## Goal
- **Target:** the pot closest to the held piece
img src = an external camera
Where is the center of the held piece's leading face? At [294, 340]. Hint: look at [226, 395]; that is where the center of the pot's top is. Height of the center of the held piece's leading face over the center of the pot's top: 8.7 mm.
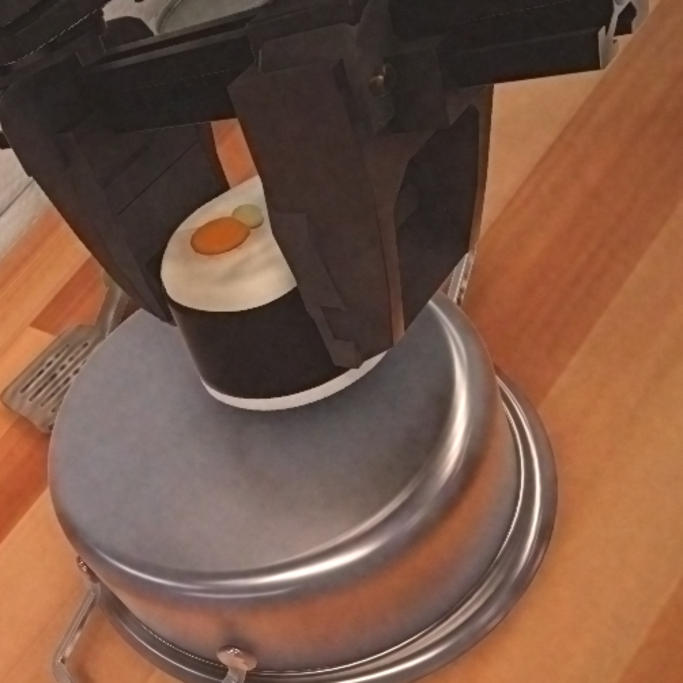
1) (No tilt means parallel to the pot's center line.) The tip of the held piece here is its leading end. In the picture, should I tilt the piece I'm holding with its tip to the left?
No

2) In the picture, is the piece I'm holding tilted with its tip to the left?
Yes

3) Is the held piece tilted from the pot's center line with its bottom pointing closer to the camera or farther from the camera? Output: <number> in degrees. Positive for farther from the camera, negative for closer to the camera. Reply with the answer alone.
-9

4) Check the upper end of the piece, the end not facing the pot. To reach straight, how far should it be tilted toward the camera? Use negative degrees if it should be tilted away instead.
9°

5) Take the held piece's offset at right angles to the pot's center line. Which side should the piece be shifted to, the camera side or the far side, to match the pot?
The far side, 2.8 mm.

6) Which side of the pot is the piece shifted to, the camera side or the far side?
The camera side, 2.8 mm.
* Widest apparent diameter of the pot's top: 442 px
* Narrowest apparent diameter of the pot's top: 318 px
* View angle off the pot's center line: 43°
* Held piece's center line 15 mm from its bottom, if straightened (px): [267, 283]
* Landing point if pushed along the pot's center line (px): [307, 370]
